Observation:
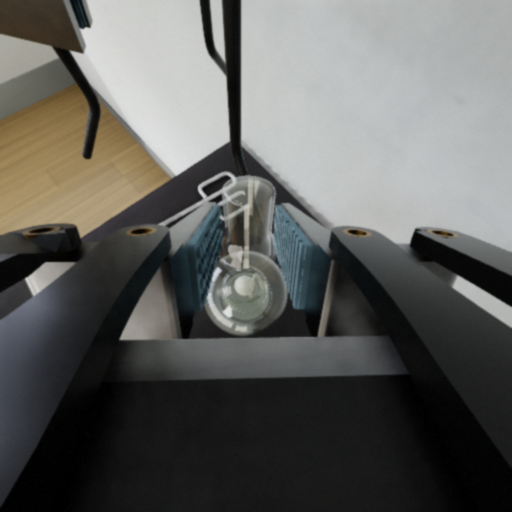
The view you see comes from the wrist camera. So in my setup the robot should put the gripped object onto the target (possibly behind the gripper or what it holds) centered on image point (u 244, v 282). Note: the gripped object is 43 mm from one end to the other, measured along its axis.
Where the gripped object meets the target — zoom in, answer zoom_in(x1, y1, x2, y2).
zoom_in(180, 190, 300, 310)
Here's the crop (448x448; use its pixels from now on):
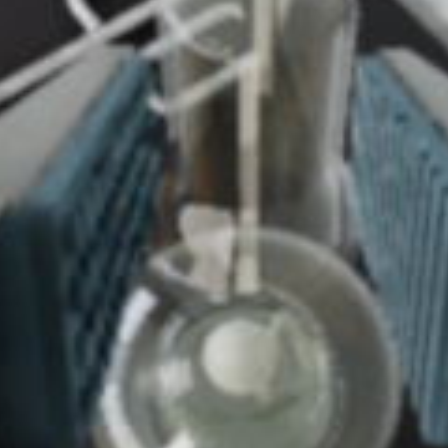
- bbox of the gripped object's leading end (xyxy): [143, 151, 364, 311]
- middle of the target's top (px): (239, 344)
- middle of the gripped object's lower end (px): (254, 223)

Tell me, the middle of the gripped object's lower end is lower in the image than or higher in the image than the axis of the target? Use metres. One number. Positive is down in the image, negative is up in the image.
-0.010

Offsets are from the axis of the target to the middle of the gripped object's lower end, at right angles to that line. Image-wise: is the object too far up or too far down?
Too far up
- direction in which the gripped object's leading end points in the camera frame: [-0.03, 0.67, 0.74]
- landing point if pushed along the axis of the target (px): (255, 300)

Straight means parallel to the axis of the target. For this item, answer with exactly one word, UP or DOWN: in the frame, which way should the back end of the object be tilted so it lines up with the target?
DOWN

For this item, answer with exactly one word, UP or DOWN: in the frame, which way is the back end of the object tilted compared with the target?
UP
